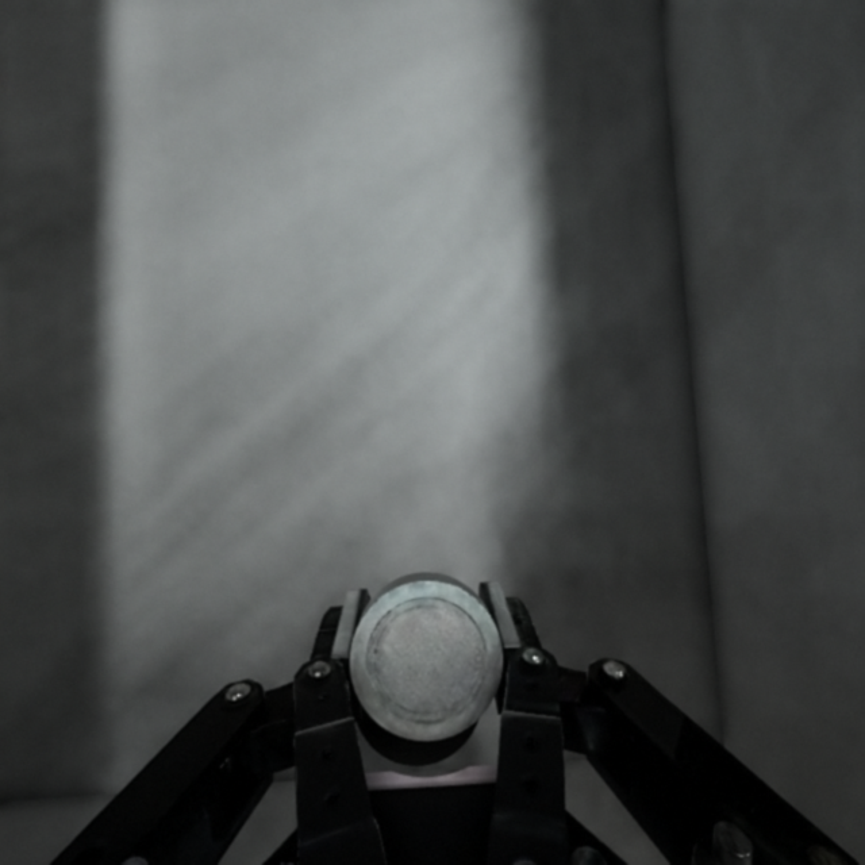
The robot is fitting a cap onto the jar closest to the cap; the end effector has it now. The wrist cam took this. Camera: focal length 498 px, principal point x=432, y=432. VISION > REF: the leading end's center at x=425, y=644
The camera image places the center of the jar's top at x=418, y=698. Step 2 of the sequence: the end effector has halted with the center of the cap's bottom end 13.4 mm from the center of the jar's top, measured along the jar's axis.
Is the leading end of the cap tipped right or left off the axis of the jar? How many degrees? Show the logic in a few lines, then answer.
Leading end at x=425, y=644
10 mm back along its center line: x=426, y=656
If it were straight, that would be at x=427, y=656
The difference has a component of 0.5 px left
At about 3.75 px/mm, that's 0.5 / 3.75 = 0.1 mm
Its rear end leans asin(0.1 / 10) = 1° that way, so its leading end points right
Final answer: 1° right
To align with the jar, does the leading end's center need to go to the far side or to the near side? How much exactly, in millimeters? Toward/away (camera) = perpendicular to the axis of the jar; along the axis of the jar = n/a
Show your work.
Leading end at x=425, y=644, jar at x=418, y=698
Gap along the axis ≈ 13.4 mm
Pushed straight on, it lands at x=424, y=629
Its miss has a component of 67.6 px to the near side
Scale that way ≈ 3.32 px/mm
Offset = 67.6 / 3.32 = 20.4 mm
Final answer: 20.4 mm to the far side
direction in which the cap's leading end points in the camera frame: [-0.03, 0.09, 1.00]
